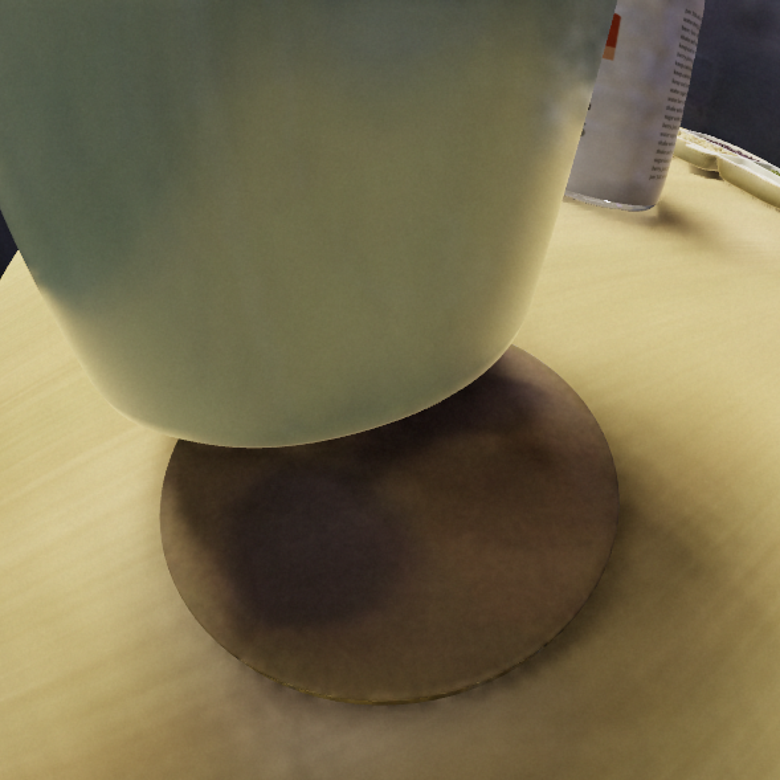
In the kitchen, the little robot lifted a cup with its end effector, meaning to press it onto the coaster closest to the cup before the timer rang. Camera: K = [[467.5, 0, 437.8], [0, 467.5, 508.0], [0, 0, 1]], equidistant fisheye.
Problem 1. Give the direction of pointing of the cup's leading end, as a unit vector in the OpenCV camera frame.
[-0.09, 0.49, 0.87]

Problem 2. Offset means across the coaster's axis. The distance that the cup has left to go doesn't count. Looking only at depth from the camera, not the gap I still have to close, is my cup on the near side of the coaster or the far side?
It's on the far side.

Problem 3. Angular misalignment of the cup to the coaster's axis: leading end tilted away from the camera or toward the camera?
away

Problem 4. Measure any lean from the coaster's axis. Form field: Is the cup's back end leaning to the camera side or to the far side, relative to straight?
The back end leans 4° to the camera side.

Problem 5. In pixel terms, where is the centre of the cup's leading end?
[300, 276]

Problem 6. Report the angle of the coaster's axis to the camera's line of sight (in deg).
40°

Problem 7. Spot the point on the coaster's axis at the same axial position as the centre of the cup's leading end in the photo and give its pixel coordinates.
[375, 334]

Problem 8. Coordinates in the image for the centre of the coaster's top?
[384, 451]

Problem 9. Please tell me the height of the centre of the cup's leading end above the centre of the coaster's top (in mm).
26.5 mm

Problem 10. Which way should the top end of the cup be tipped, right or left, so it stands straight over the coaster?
It should be tipped left.

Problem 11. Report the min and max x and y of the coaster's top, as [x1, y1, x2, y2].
[157, 316, 620, 702]

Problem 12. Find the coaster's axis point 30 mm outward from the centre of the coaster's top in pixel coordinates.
[373, 314]

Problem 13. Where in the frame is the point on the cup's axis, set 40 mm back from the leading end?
[282, 50]

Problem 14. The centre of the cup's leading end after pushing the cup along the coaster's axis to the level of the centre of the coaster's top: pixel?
[320, 384]
